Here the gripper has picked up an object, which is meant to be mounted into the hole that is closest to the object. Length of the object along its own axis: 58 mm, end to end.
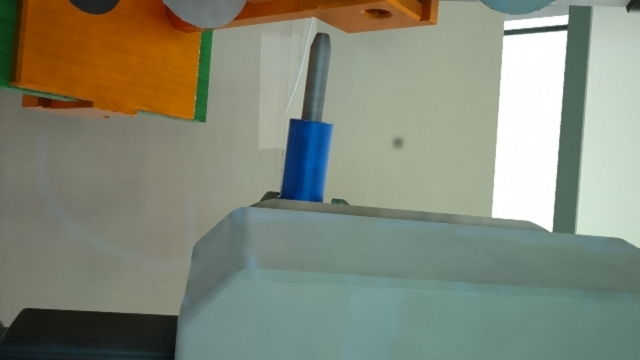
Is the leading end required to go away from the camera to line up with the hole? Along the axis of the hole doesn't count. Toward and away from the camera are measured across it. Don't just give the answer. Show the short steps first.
Leading end at (322, 33), hole at (377, 13)
Gap along the axis ≈ 3.4 mm
Pushed straight in, it lands at (324, 21)
Its miss has a component of 12.3 px away from the camera
Scale that way ≈ 1.03 px/mm
Offset = 12.3 / 1.03 = 11.9 mm
Final answer: No
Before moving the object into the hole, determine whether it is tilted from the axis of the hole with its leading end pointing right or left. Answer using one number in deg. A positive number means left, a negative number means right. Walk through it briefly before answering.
Leading end at (322, 33)
30 mm back along its center line: (308, 140)
If it were straight, that would be at (313, 140)
The difference has a component of 5.0 px left
At about 3.56 px/mm, that's 5.0 / 3.56 = 1.4 mm
Its tail end leans asin(1.4 / 30) = 3° that way, so its leading end points right
Final answer: -3
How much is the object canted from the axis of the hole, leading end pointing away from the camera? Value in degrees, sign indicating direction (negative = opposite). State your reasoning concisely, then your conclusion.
If it were straight, the object would be seen about 76° from end-on
It's seen about 83° from end-on
Its tail end leans 83 - 76 = 7° away from the camera, so its leading end points toward the camera
Final answer: -7
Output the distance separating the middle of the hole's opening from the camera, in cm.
16.2 cm
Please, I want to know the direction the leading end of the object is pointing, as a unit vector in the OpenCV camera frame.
[0.13, -0.98, -0.12]
